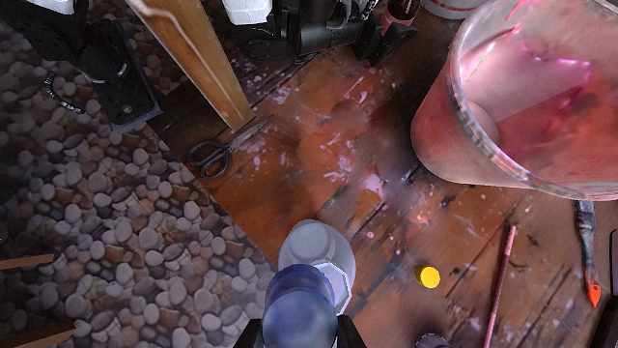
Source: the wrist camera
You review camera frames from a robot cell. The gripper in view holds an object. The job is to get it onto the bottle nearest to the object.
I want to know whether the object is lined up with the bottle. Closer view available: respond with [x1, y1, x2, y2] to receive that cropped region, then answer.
[190, 158, 380, 348]
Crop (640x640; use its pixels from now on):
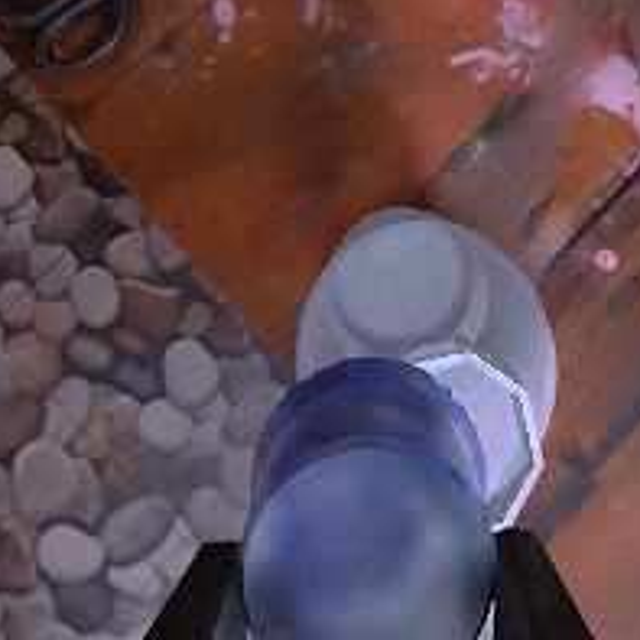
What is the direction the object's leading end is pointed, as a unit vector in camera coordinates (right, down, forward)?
[-0.03, 0.04, 1.00]
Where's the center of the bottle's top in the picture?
(454, 447)
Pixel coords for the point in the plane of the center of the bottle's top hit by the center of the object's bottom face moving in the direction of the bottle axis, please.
(369, 462)
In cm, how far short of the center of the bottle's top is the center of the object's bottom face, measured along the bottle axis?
0.46 cm
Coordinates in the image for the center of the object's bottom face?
(369, 474)
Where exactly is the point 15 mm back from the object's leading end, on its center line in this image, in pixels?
(368, 545)
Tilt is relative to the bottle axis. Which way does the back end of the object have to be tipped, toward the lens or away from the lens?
Toward the lens
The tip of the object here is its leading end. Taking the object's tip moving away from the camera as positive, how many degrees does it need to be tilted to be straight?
9°
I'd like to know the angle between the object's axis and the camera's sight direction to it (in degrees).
29
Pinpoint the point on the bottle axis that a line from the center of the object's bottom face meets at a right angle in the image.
(458, 459)
